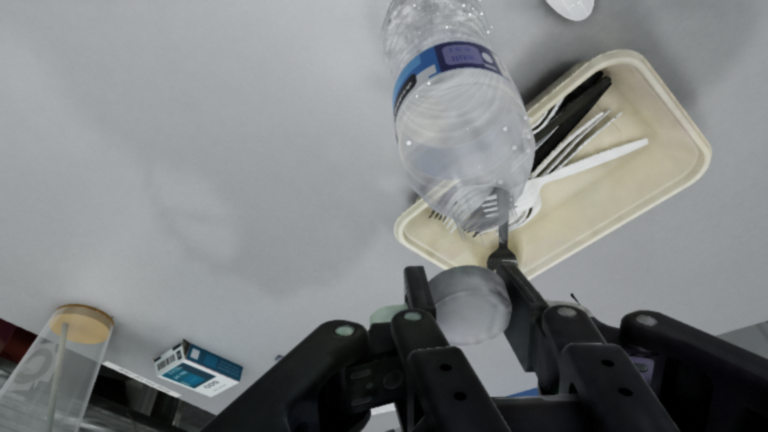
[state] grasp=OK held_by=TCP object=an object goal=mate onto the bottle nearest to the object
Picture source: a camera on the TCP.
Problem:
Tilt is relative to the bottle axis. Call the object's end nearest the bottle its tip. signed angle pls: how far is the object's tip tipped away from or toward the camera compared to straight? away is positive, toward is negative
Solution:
+5°

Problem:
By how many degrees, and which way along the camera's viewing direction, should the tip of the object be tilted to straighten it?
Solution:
5° toward the camera

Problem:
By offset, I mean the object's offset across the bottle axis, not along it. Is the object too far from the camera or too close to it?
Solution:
Too far from the camera, by 4.2 mm.

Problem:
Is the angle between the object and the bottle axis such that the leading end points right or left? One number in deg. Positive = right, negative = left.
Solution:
-1

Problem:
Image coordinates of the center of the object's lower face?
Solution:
(463, 293)

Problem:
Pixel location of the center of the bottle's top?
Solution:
(488, 225)

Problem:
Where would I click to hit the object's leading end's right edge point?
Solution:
(504, 284)

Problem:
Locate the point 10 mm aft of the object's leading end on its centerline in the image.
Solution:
(468, 316)

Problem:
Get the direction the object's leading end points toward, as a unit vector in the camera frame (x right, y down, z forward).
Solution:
[-0.04, -0.63, 0.78]

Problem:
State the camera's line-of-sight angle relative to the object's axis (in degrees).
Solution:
50°

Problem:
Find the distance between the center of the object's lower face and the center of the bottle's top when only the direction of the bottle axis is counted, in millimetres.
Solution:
25.0 mm

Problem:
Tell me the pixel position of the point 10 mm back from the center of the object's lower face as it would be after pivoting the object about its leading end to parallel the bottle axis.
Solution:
(467, 317)

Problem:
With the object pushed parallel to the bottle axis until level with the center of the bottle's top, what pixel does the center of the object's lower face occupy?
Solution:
(452, 241)
